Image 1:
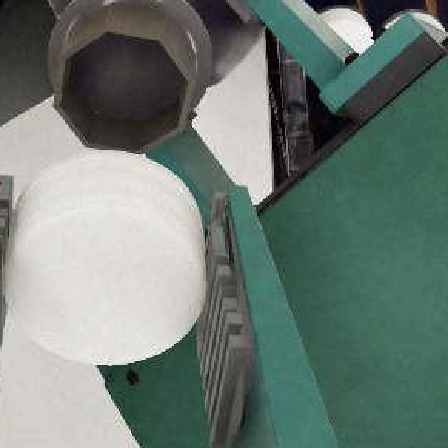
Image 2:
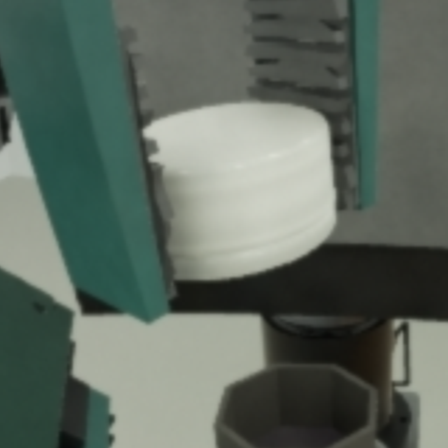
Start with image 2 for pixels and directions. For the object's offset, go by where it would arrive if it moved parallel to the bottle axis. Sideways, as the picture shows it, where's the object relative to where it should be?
Too far left
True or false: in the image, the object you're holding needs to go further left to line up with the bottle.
False
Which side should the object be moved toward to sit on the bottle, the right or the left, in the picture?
right
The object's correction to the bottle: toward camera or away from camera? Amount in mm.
Toward camera, 10.9 mm.
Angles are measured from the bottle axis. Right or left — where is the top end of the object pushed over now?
It is pushed over to the left.
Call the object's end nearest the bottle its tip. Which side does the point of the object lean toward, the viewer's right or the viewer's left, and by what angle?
The viewer's right, 3°
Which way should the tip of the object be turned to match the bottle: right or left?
Left
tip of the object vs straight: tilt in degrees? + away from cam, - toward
+2°
